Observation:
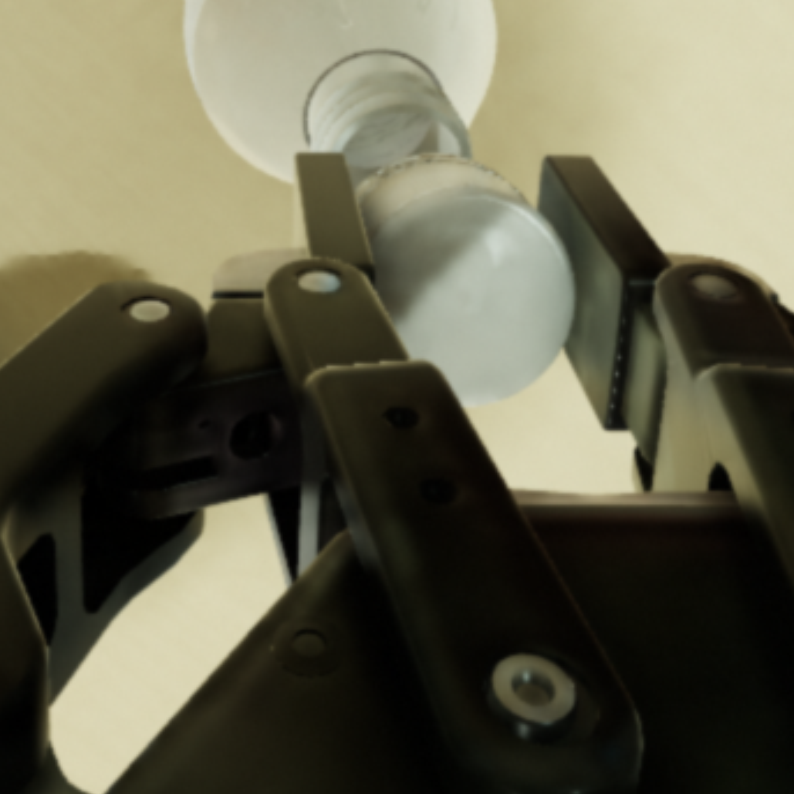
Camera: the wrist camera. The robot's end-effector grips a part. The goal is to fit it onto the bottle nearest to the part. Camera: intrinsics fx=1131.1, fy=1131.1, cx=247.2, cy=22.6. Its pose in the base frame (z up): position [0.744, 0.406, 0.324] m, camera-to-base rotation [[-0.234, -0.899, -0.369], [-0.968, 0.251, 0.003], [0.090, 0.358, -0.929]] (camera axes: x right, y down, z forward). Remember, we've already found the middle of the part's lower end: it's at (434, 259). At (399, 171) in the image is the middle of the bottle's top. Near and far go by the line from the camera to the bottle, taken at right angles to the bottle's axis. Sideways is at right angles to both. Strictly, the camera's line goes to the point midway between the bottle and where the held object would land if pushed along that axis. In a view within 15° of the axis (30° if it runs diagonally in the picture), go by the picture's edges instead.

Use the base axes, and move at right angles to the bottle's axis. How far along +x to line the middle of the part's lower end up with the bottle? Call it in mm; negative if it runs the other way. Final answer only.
4.0

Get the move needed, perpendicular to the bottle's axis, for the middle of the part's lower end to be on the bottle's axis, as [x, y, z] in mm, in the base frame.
[4.0, 0.1, 0.0]

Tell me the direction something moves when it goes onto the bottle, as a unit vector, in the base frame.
[0.00, 0.00, -1.00]
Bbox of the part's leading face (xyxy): [328, 153, 540, 365]
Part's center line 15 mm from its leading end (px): (453, 282)
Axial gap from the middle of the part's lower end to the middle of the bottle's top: 20.8 mm
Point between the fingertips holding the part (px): (438, 214)

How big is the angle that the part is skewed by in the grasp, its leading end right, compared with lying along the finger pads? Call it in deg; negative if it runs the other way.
0
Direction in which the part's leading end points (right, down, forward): [-0.02, -0.01, 1.00]
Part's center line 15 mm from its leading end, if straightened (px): (460, 318)

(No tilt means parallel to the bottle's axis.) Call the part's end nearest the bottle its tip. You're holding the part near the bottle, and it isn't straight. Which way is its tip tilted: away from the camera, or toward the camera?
away

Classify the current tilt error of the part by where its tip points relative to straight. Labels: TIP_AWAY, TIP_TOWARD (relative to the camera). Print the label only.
TIP_AWAY

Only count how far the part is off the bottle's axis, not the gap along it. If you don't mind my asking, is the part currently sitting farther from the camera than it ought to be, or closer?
farther
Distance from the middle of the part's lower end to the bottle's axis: 4.1 mm
